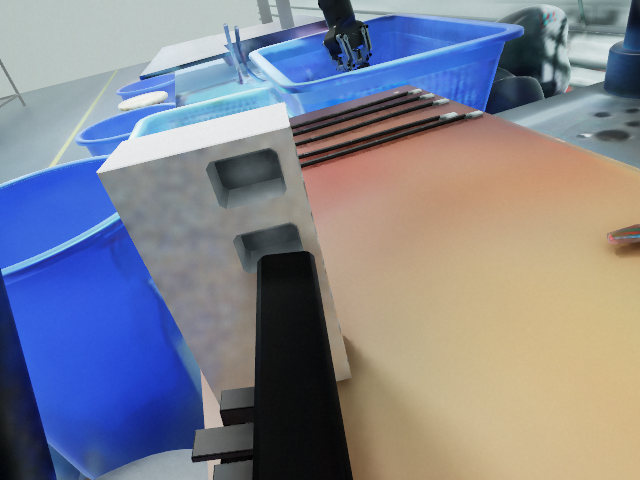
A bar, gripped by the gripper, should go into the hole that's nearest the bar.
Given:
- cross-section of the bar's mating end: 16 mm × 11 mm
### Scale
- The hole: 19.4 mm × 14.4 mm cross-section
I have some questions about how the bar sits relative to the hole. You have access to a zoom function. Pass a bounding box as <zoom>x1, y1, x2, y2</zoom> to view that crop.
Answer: <zoom>170, 180, 400, 410</zoom>
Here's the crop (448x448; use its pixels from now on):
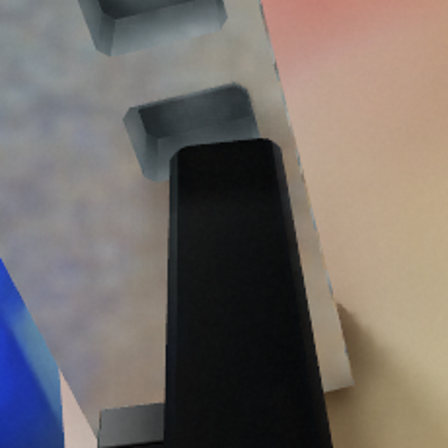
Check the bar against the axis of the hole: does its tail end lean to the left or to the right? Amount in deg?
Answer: left, 1°
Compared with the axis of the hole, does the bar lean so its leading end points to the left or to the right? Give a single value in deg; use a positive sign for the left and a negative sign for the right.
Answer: -1
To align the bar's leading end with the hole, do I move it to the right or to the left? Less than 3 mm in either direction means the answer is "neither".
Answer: left
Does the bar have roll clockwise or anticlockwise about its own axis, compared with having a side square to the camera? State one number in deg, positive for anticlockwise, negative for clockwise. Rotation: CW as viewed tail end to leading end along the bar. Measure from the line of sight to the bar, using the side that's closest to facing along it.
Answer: 2
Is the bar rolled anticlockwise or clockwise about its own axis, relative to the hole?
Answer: clockwise
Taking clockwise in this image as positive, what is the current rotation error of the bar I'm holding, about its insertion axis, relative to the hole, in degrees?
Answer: +9°
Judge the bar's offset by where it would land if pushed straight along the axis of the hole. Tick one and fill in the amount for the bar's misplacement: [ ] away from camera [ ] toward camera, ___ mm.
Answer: Away from camera, 2.0 mm
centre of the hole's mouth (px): (194, 134)
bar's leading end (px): (227, 167)
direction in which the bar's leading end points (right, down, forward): [-0.11, -0.54, 0.84]
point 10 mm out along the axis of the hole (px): (196, 171)
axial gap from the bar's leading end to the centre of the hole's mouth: 6.7 mm
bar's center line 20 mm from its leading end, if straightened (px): (236, 255)
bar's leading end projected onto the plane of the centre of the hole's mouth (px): (225, 142)
